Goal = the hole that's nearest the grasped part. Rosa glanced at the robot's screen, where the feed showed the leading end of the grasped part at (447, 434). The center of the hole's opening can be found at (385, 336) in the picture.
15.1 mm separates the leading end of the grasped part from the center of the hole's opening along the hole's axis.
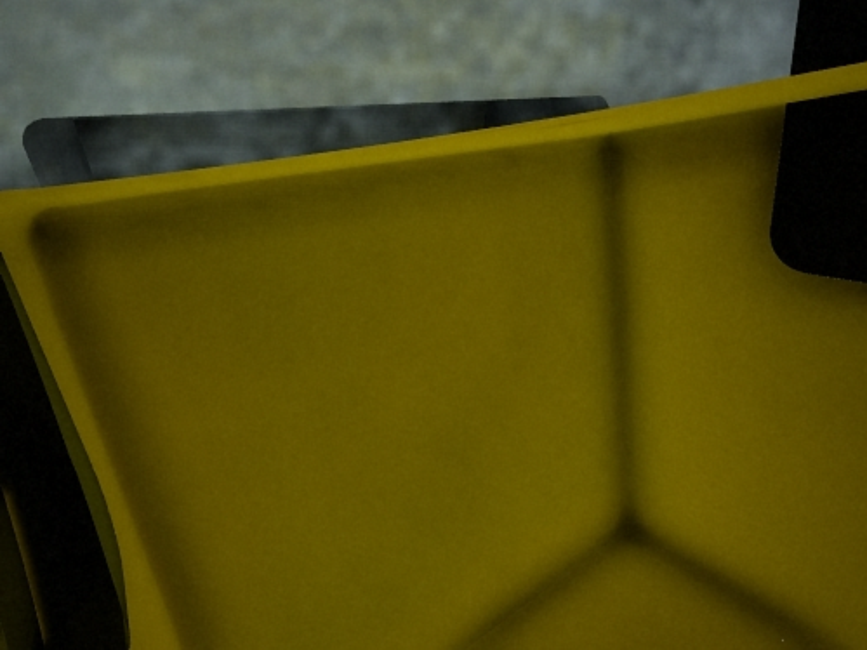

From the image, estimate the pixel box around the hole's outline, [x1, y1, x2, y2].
[12, 92, 617, 541]
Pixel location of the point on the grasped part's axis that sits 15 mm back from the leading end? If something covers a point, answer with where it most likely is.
(565, 510)
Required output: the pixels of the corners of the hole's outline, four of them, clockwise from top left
(12, 120), (617, 92), (525, 418), (191, 541)
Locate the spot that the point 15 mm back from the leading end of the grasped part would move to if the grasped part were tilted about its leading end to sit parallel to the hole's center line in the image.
(540, 582)
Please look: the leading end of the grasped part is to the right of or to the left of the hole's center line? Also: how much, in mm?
0.1 mm right
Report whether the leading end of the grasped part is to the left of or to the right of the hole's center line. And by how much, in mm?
0.1 mm right
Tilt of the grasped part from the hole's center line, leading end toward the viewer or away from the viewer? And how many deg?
20° away
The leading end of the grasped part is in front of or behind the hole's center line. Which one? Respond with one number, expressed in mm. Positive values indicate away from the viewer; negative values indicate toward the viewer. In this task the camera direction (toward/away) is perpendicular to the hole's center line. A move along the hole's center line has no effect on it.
+0.3
